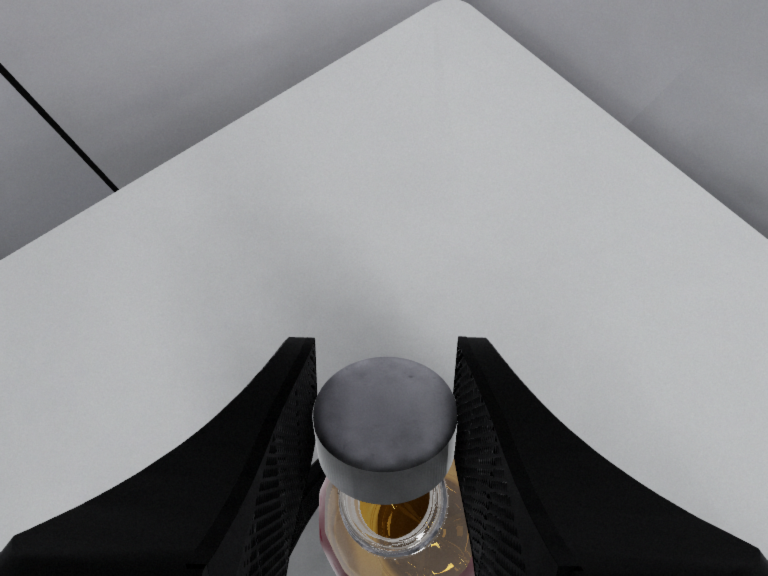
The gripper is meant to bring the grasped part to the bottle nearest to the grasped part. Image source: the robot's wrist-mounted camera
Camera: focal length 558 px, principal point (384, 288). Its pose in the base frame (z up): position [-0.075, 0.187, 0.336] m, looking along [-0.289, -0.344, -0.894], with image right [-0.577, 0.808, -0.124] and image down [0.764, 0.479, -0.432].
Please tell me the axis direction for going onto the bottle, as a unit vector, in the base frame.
[0.00, 0.00, -1.00]
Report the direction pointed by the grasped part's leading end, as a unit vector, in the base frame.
[0.42, 0.19, -0.89]
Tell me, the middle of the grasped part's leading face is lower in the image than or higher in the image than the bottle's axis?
Higher
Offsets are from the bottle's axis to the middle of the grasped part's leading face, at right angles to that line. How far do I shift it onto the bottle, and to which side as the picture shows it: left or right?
2.7 mm to the left
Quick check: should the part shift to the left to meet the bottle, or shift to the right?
It should shift to the left.
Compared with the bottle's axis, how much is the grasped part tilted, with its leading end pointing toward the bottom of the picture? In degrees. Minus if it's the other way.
27
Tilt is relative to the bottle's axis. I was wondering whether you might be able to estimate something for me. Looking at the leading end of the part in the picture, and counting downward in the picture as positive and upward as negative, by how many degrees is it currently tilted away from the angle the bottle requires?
+27°
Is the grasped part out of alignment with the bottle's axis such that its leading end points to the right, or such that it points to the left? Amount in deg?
5° left
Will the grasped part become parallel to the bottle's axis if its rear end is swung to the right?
No
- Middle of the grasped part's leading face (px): (386, 443)
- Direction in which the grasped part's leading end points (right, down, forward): [0.02, 0.79, 0.61]
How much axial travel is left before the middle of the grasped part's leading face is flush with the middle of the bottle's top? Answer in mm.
Unclear from nearly end-on: roughly 17 to 33 mm. A look from the side would settle it.
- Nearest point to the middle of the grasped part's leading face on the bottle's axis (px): (373, 478)
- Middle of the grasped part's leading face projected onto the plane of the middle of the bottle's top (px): (397, 460)
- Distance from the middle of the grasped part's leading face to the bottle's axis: 7.9 mm
